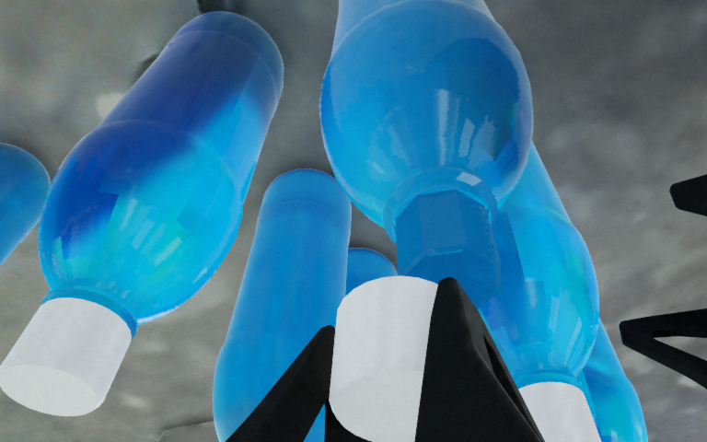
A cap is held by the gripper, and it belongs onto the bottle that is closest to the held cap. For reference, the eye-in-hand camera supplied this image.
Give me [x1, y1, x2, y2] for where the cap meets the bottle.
[230, 112, 560, 442]
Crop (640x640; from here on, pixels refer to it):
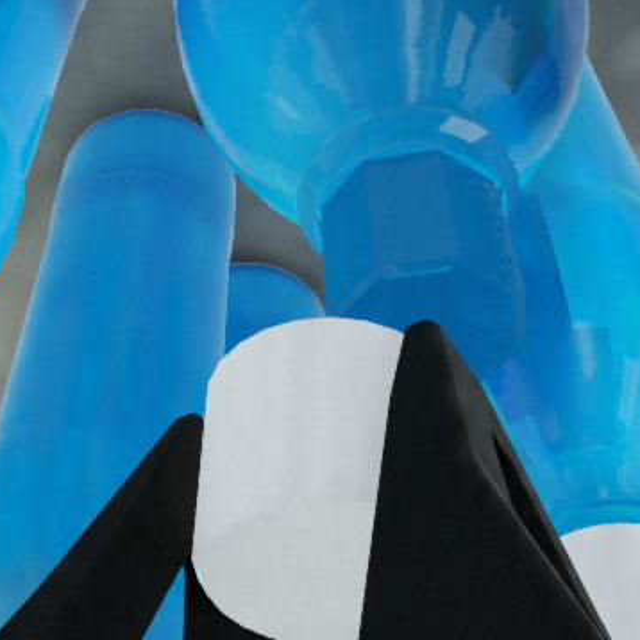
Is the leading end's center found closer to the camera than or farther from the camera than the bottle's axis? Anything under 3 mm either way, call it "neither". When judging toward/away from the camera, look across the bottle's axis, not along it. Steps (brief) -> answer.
Leading end at [327, 405], bottle at [427, 330]
Gap along the axis ≈ 4.4 mm
Pushed straight on, it lands at [326, 378]
Its miss has a component of 38.9 px farther from the camera
Scale that way ≈ 5.33 px/mm
Offset = 38.9 / 5.33 = 7.3 mm
Answer: farther
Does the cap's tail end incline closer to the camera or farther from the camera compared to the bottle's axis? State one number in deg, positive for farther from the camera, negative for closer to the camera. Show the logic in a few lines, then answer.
Leading end at [327, 405]
20 mm back along its center line: [333, 546]
If it were straight, that would be at [335, 549]
The difference has a component of 3.0 px closer to the camera
At about 5.02 px/mm, that's 3.0 / 5.02 = 0.6 mm
Its tail end leans asin(0.6 / 20) = 2° that way, so its leading end points farther from the camera
Answer: -2
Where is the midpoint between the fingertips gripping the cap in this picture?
[323, 400]
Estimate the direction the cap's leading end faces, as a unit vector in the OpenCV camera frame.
[0.04, -0.62, 0.79]
